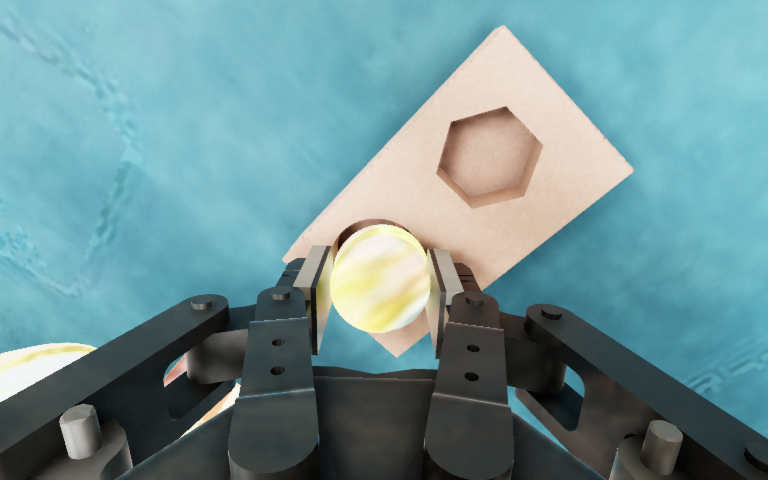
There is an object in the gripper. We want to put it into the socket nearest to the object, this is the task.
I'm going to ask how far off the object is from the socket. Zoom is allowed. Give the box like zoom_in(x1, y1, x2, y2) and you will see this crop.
zoom_in(240, 150, 440, 350)
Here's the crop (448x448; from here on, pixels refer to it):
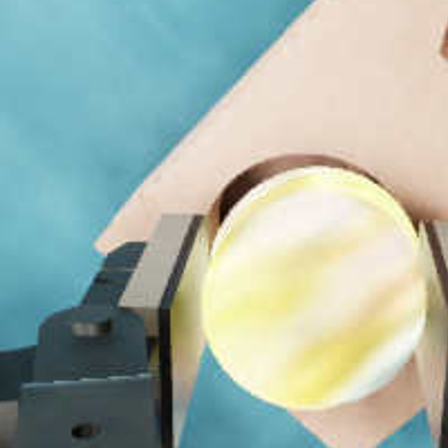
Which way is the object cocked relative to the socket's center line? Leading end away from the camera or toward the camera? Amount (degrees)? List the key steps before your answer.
If it were straight, the object would be seen about 28° from end-on
It's seen about 14° from end-on
Its rear end leans 28 - 14 = 14° toward the camera, so its leading end points away from the camera
So: 14° away
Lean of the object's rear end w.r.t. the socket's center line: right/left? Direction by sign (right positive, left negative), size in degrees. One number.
+3
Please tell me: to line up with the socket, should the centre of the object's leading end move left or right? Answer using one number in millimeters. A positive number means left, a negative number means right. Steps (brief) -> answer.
Leading end at (314, 269), socket at (305, 253)
Gap along the axis ≈ 3.9 mm
Pushed straight in, it lands at (317, 258)
Its miss has a component of 13.0 px right
Scale that way ≈ 5.87 px/mm
Offset = 13.0 / 5.87 = 2.2 mm
So: +2.2
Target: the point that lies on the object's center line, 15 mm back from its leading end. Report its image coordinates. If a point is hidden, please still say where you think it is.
(312, 292)
